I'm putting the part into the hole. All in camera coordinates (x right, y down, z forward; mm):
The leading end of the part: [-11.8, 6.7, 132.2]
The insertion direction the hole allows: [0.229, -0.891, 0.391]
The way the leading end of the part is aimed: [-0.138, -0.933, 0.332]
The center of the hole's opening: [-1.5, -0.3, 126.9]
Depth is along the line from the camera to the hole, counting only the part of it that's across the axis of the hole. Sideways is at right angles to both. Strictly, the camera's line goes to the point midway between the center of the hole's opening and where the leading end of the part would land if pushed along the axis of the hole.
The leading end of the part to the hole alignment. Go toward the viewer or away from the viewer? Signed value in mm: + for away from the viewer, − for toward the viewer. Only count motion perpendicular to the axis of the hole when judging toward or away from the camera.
-9
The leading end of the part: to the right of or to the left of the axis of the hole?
left
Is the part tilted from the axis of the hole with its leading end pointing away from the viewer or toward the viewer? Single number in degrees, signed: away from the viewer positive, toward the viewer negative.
-1
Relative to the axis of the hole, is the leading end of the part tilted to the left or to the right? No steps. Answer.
left
